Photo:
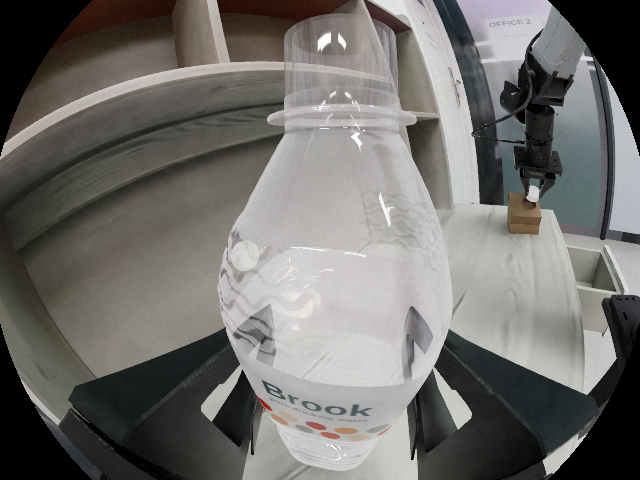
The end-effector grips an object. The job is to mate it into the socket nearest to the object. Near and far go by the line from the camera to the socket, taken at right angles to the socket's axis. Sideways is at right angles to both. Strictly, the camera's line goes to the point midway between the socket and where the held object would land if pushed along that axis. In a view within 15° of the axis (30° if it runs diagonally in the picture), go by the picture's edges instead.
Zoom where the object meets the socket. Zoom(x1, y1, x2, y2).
zoom(480, 140, 580, 240)
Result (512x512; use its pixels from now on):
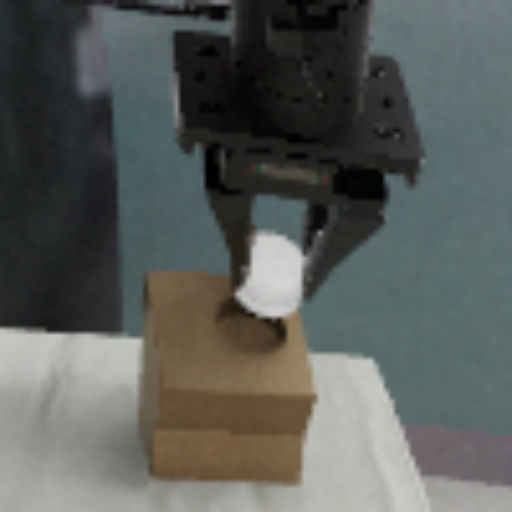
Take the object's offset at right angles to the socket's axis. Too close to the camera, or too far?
Too far.
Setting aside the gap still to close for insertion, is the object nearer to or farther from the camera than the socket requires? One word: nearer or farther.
farther
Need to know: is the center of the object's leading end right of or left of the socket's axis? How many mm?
Unclear from this view: probably between 0 mm and 11 mm right. I'd look again from closer, or from another side.
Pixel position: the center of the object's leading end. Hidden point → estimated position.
(266, 291)
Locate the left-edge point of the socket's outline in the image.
(214, 313)
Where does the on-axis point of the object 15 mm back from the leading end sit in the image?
(271, 265)
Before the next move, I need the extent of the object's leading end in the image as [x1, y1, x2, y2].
[234, 264, 299, 318]
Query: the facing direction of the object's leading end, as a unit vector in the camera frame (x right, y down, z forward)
[0.49, 0.58, 0.65]
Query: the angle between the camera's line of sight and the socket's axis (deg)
46
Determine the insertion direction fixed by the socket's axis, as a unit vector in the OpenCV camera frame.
[0.49, 0.58, 0.65]
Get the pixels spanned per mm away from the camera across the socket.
1.6
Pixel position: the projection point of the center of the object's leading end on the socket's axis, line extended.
(254, 304)
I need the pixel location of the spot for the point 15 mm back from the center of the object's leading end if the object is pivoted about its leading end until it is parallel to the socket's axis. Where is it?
(271, 265)
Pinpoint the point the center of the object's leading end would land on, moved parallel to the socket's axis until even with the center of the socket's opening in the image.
(262, 311)
